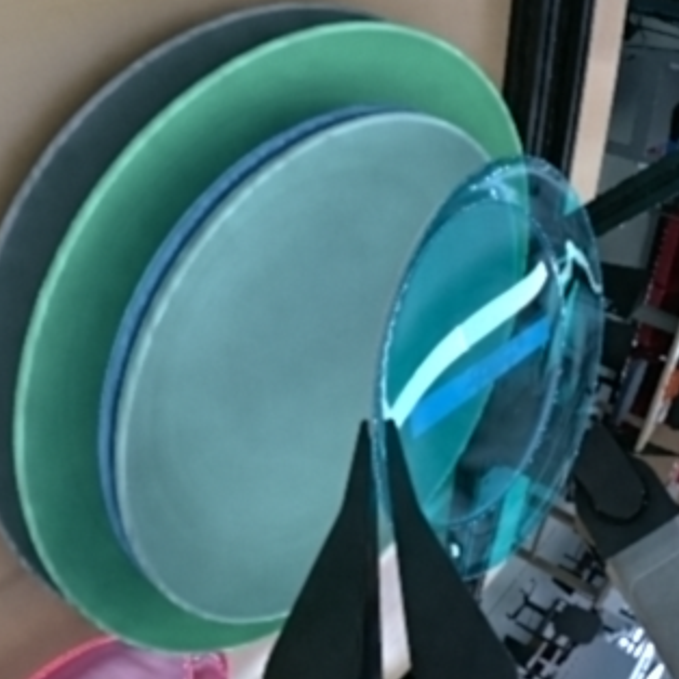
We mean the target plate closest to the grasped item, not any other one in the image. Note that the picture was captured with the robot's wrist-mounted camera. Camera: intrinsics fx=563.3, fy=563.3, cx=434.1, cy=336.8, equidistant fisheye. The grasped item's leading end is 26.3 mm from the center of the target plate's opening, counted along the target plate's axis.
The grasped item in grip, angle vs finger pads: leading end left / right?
Left

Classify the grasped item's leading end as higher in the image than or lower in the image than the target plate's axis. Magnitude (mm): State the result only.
Higher, 29.1 mm

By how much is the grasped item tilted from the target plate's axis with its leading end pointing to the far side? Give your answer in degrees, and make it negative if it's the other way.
11

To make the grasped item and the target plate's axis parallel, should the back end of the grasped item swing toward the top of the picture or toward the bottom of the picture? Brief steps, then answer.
Leading end at (490, 368)
10 mm back along its center line: (512, 372)
If it were straight, that would be at (512, 378)
The difference has a component of 5.2 px toward the top of the picture
At about 2.69 px/mm, that's 5.2 / 2.69 = 1.9 mm
Its back end leans asin(1.9 / 10) = 11° that way, so its leading end points toward the bottom of the picture
Answer: Down

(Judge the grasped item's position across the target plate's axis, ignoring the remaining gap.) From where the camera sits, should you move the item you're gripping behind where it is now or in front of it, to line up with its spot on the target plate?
In front
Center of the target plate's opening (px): (370, 396)
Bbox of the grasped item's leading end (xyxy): [373, 197, 562, 530]
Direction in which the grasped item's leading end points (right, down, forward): [-0.79, -0.14, 0.60]
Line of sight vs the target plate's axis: 59°
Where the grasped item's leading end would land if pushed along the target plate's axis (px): (434, 342)
